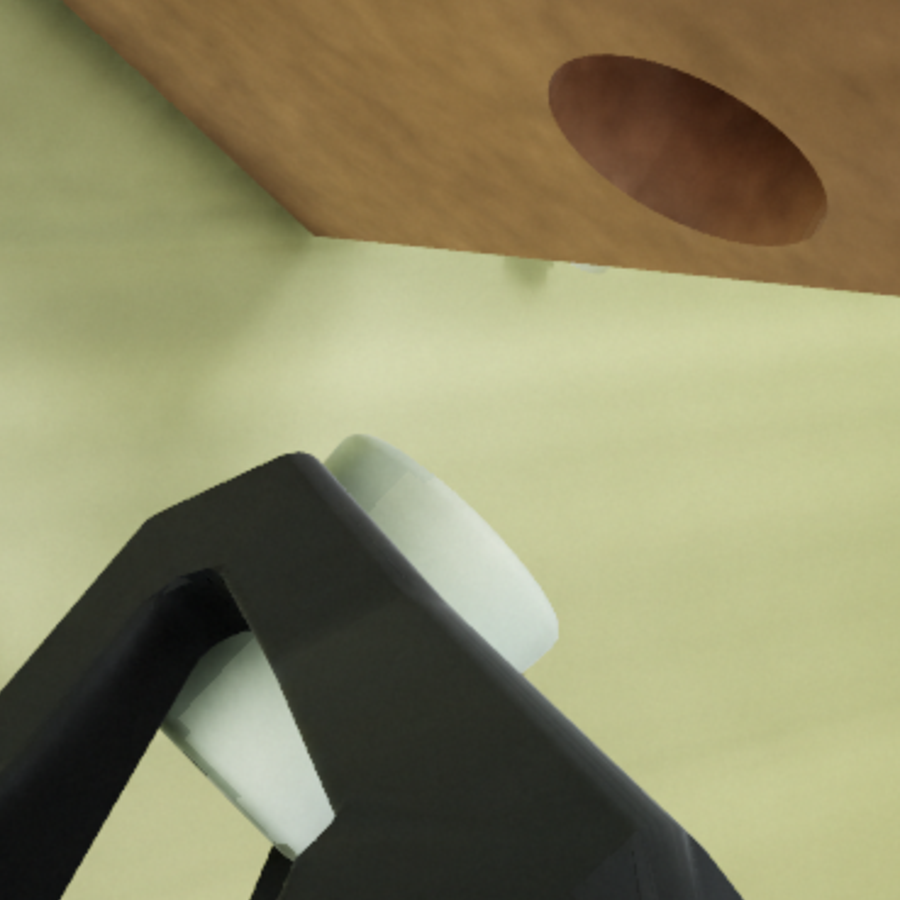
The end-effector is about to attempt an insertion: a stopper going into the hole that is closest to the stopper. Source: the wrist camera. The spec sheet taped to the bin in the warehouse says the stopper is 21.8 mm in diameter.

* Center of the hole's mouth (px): (683, 154)
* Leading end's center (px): (455, 533)
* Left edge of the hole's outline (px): (549, 80)
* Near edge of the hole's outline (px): (722, 89)
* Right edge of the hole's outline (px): (819, 230)
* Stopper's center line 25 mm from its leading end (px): (217, 773)
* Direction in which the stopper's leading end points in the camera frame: [0.71, -0.69, 0.16]
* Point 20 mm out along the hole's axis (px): (558, 367)
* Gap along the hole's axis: 35.0 mm
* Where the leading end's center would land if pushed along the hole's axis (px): (679, 155)

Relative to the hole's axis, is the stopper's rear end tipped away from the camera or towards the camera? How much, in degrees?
Towards, 1°

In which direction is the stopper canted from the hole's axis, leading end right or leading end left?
Right

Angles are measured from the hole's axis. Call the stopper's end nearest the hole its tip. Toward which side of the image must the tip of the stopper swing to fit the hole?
Left

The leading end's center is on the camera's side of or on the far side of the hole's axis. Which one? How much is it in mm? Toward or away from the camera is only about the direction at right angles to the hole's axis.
Far side, 0.5 mm
